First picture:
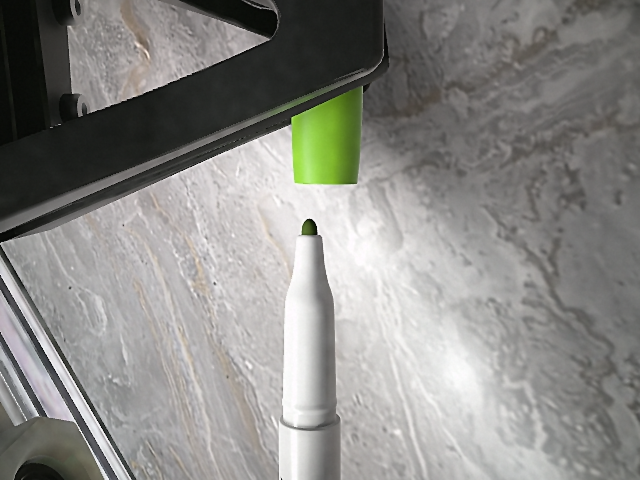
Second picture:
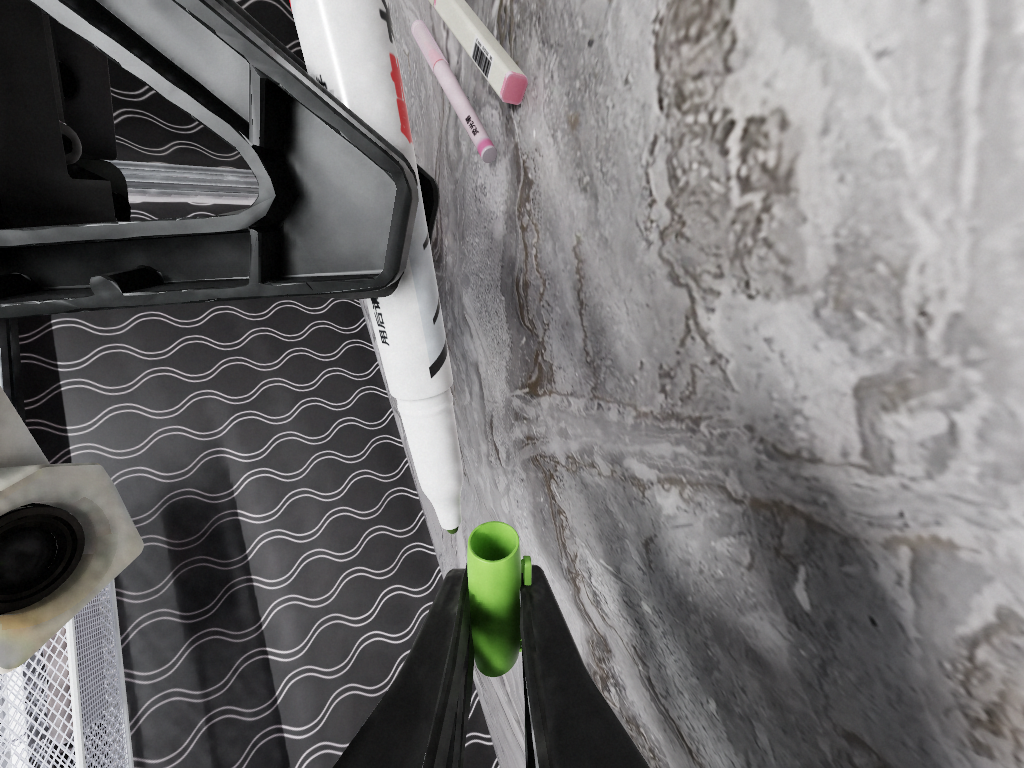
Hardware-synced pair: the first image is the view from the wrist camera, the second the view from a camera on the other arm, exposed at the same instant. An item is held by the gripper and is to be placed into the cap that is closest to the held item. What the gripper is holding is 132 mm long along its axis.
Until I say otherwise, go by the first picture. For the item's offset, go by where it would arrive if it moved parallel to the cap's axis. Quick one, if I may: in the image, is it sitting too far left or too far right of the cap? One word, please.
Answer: left

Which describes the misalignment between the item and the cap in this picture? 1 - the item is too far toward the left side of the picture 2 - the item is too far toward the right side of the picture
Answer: 1

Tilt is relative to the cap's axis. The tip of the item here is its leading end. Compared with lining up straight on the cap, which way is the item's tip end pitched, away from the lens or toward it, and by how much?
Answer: Away from the lens, 5°

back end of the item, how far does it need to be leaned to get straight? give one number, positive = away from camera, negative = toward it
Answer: +5°

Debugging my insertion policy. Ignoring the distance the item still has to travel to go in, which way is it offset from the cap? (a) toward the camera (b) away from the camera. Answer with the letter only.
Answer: a

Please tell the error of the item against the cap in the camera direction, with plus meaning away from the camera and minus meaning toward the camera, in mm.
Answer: -8 mm
